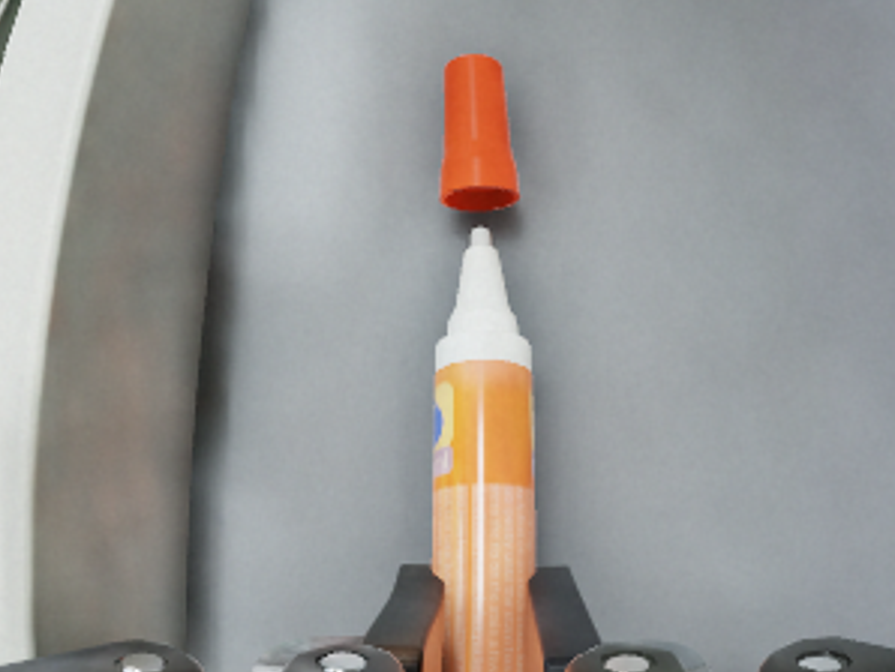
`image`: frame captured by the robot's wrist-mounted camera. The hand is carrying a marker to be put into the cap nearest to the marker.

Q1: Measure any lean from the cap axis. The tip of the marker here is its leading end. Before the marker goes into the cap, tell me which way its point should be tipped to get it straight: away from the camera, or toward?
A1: Toward
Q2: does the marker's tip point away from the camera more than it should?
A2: yes
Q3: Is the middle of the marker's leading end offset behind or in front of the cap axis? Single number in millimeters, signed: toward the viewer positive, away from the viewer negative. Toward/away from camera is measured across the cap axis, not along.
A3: -4.4
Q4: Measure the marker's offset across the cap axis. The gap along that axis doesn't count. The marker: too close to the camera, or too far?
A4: Too far
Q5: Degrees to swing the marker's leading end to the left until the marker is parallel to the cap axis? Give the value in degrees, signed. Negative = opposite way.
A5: 0.9
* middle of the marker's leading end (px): (480, 229)
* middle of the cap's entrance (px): (479, 199)
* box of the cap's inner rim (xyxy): [444, 187, 515, 210]
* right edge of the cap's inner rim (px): (515, 198)
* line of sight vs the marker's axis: 57.6 deg
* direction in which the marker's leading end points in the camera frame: [0.03, -0.90, 0.44]
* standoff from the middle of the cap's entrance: 4.4 mm
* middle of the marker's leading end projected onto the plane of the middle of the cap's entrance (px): (479, 207)
